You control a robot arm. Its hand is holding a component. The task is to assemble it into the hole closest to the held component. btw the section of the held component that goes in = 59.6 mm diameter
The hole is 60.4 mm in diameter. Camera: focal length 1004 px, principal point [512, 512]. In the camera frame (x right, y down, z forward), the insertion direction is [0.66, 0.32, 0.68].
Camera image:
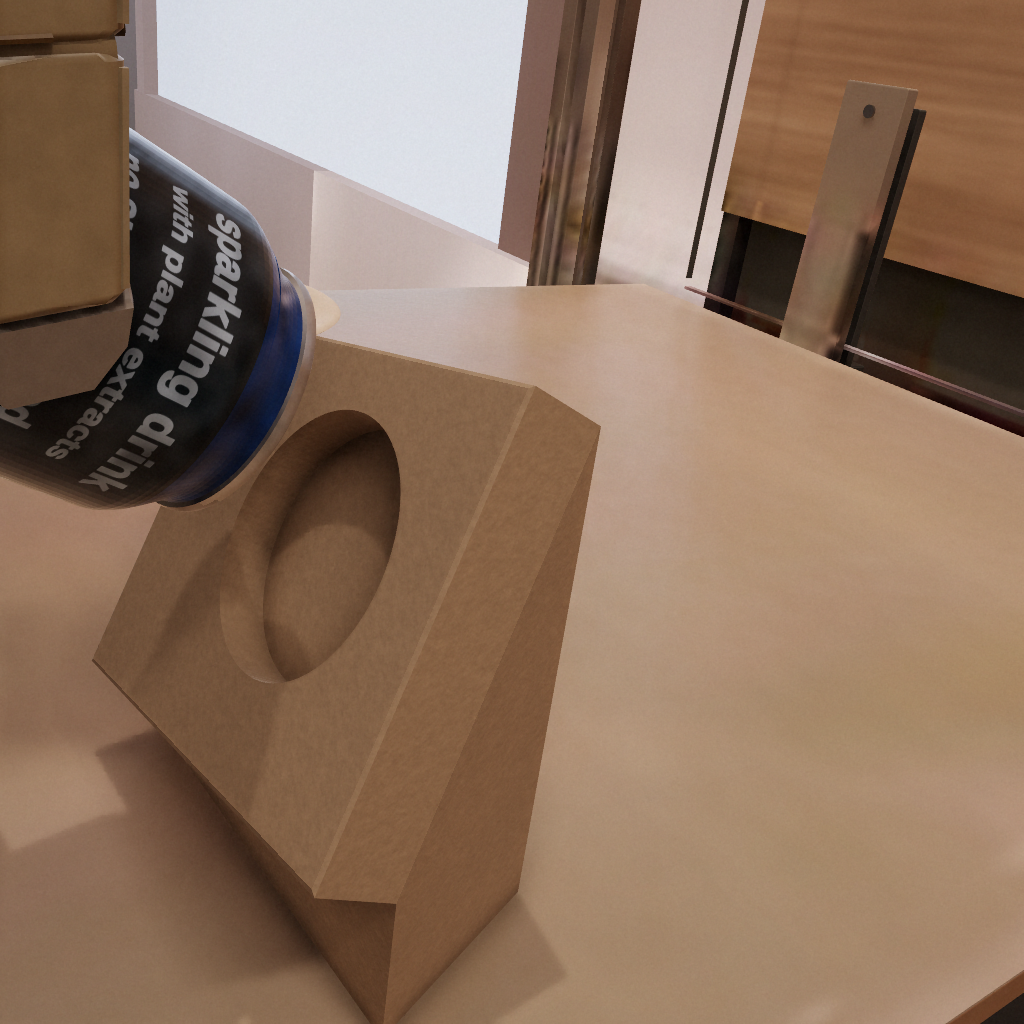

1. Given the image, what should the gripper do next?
Swing the component's tail end 4 degrees farther from the camera, pivoting on its leading end. Move the component 23 mm down in the image and 12 mm closer to the camera. Then slide it straight in.
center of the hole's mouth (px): [303, 541]
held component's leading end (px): [227, 389]
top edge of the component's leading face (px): [283, 271]
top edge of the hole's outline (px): [359, 411]
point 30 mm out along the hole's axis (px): [177, 495]
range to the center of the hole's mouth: 21.8 cm
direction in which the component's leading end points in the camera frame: [0.60, 0.33, 0.73]
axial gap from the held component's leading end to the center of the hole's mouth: 24 mm
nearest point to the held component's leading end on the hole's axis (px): [206, 506]
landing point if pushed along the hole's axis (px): [317, 431]
